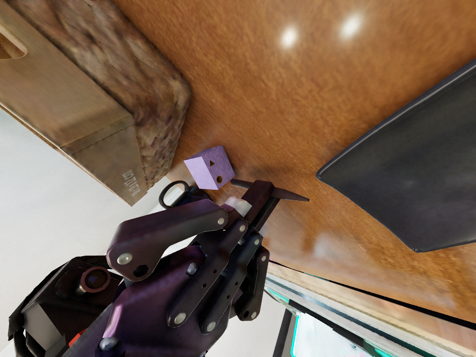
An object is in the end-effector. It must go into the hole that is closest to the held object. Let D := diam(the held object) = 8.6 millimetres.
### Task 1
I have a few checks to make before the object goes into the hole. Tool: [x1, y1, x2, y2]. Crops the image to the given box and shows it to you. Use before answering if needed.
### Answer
[180, 150, 280, 250]
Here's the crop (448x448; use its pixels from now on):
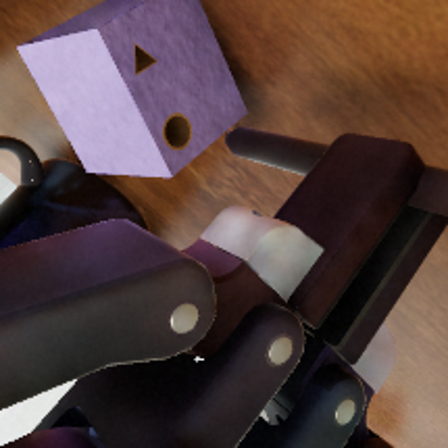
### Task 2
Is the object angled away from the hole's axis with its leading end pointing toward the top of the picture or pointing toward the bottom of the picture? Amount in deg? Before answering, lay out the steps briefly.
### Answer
Leading end at [232, 139]
50 mm back along its center line: [349, 168]
If it were straight, that would be at [382, 138]
The difference has a component of 27.9 px toward the bottom of the picture
At about 4.4 px/mm, that's 27.9 / 4.4 = 6.3 mm
Its back end leans asin(6.3 / 50) = 7° that way, so its leading end points toward the top of the picture
So: 7 deg up
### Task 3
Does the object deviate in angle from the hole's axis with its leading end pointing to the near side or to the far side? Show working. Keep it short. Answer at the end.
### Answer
If it were straight, the object would be seen about 44° from end-on
It's seen about 32° from end-on
Its back end leans 44 - 32 = 12° to the near side, so its leading end points to the far side
So: far side
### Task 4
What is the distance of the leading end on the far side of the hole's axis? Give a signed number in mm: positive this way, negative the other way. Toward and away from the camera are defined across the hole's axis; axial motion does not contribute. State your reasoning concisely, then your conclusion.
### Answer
Leading end at [232, 139], hole at [177, 131]
Gap along the axis ≈ 16.9 mm
Pushed straight in, it lands at [194, 139]
Its miss has a component of 16.9 px to the far side
Scale that way ≈ 2.55 px/mm
Offset = 16.9 / 2.55 = 6.6 mm
So: 6.6
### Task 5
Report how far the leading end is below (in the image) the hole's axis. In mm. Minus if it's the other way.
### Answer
2.5
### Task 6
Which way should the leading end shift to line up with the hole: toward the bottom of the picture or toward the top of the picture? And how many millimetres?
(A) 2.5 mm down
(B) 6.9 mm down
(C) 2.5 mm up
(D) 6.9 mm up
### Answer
C
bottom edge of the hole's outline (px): [177, 147]
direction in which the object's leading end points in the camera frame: [-0.55, -0.11, 0.83]
